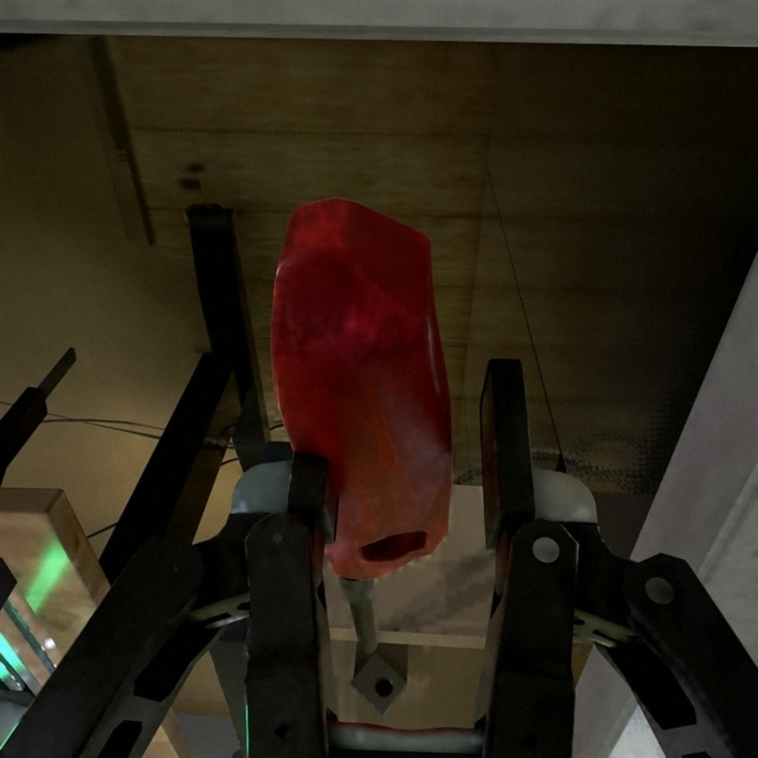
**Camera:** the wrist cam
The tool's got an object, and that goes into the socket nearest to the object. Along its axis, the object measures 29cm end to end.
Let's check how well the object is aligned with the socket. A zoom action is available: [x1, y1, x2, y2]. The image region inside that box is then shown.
[320, 620, 440, 740]
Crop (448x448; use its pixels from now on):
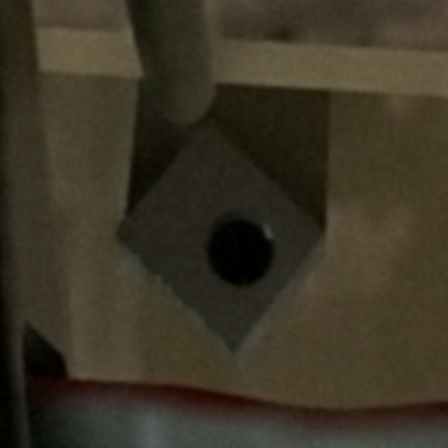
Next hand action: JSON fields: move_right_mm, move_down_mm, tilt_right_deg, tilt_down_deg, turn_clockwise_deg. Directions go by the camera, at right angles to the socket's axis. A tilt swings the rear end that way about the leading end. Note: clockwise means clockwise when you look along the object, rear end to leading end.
{"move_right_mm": 5.1, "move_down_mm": -0.7, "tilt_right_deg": -1, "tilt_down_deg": 0, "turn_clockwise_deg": 0}
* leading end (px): (181, 86)
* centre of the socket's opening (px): (239, 247)
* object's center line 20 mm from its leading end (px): (176, 55)
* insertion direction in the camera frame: [0.03, 0.58, 0.82]
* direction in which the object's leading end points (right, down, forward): [0.02, 0.58, 0.82]
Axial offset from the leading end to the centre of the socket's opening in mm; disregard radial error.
Can't tell exactly from nearly end-on: about 138 to 190 mm. A look from the side would settle it.
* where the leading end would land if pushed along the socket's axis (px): (214, 251)
